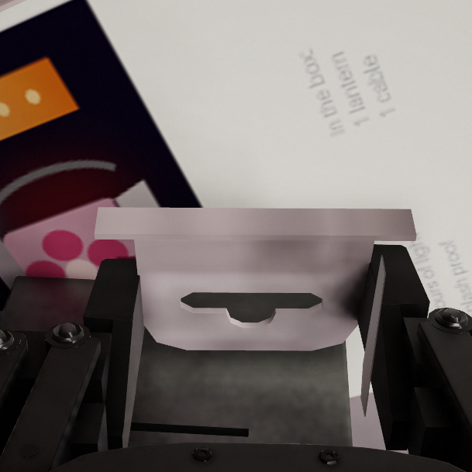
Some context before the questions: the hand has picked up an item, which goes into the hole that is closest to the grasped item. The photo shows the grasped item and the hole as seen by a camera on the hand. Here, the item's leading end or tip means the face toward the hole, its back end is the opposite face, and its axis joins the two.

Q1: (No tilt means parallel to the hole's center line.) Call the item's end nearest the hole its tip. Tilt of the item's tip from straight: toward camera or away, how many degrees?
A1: Away, 7°
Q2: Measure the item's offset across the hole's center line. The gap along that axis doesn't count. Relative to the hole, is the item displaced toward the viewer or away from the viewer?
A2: Away from the viewer
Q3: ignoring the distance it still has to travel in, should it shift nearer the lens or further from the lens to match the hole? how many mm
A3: nearer the lens, 13.4 mm
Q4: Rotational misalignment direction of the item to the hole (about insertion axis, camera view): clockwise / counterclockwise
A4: counterclockwise
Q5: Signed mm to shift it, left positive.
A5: 21.1 mm
